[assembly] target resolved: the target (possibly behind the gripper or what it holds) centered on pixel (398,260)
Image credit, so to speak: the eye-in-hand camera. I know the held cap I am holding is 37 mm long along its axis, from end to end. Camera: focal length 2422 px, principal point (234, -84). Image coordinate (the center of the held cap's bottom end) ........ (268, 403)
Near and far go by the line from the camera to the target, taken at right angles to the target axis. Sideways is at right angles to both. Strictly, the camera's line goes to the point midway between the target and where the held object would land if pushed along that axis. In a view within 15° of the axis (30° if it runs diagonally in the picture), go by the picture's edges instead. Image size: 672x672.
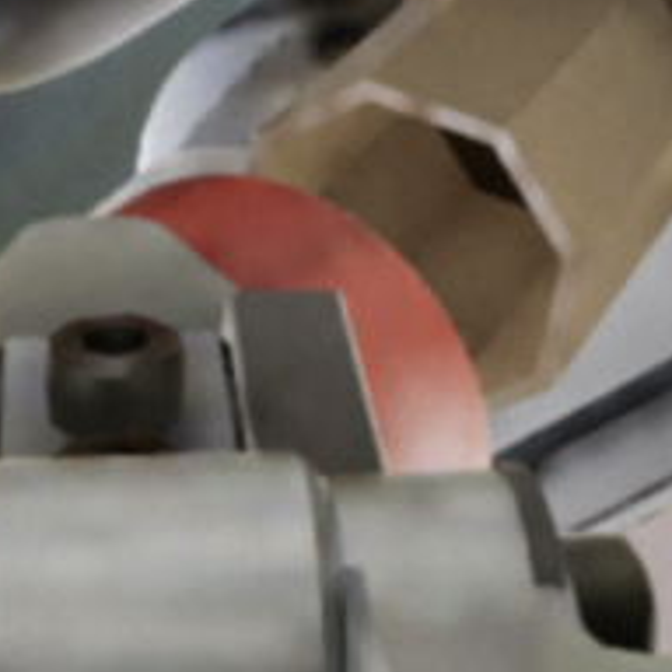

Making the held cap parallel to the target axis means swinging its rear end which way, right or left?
right

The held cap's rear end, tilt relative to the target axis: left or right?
left

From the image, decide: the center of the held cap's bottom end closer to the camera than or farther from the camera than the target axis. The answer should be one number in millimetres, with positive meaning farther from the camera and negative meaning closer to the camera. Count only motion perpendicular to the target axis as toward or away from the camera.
+3.6

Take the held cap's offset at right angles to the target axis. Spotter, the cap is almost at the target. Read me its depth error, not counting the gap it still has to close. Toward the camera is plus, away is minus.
-3.6 mm

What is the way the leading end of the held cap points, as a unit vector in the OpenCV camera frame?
[0.50, -0.23, 0.84]

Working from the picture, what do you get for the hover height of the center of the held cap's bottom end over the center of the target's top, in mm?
16.6 mm

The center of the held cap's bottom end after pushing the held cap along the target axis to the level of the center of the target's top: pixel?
(368, 292)
